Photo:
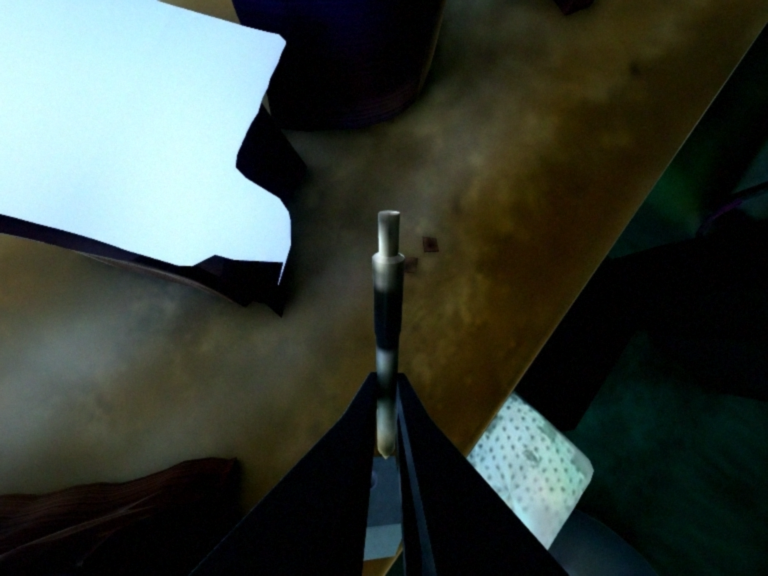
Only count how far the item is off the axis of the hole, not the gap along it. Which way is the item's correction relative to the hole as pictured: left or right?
Left
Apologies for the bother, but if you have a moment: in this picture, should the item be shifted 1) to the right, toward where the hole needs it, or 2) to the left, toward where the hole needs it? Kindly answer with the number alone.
2
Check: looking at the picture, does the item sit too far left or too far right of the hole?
Too far right
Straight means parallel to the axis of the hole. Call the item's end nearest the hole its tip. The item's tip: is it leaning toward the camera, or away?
away
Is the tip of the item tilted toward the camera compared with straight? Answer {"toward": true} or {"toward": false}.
{"toward": false}
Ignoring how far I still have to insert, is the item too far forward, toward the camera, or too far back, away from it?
It's too far back.
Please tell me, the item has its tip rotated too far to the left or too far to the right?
Too far to the right.
